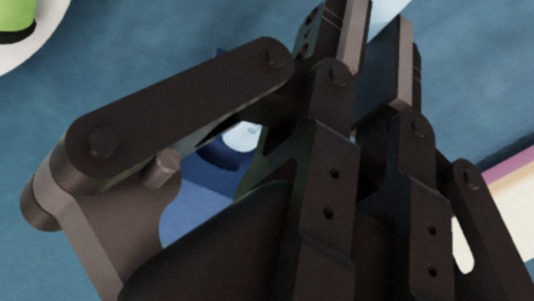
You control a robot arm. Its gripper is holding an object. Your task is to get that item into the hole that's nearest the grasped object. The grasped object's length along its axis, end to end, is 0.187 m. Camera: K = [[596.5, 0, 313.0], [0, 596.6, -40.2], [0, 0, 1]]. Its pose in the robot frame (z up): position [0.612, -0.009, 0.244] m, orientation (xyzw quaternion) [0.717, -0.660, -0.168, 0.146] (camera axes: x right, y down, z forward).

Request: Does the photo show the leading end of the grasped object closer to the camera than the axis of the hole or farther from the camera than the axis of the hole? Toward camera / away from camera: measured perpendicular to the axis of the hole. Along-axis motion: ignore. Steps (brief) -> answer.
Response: Leading end at (230, 144), hole at (219, 154)
Gap along the axis ≈ 1.6 mm
Pushed straight in, it lands at (228, 147)
Its miss has a component of 10.5 px farther from the camera
Scale that way ≈ 1.83 px/mm
Offset = 10.5 / 1.83 = 5.7 mm
So: farther

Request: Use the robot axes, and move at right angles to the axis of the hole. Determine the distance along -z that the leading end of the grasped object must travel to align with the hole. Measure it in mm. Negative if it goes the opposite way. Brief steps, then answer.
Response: Move right ≈ -2.0 mm, along [-0.36, -0.92, 0.18]
Move farther from the camera ≈ -5.8 mm, along [-0.07, -0.17, -0.98]
z: -2.0 × 0.18 + -5.8 × -0.98 = 5.3 mm
So: -5.3

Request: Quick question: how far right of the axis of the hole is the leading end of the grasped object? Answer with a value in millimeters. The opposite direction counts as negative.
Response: 2.0

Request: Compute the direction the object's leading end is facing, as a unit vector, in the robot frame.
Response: [-0.82, 0.53, -0.20]

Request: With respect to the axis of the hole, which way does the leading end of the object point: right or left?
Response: left

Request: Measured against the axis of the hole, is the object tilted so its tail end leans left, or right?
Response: right

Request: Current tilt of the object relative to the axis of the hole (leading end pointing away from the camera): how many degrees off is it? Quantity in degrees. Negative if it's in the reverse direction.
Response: 10

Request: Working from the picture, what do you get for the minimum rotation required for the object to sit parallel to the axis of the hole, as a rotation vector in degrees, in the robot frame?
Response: [4, 11, 12]

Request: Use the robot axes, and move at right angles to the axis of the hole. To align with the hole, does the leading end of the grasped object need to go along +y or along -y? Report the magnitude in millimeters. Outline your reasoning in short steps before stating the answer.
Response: Move right ≈ -2.0 mm, along [-0.36, -0.92, 0.18]
Move farther from the camera ≈ -5.8 mm, along [-0.07, -0.17, -0.98]
y: -2.0 × -0.92 + -5.8 × -0.17 = 2.8 mm
So: 2.8 mm +y
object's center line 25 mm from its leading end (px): (263, 116)
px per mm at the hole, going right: 2.5
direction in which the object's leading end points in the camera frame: [-0.58, 0.61, 0.54]
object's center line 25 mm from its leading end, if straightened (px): (254, 100)
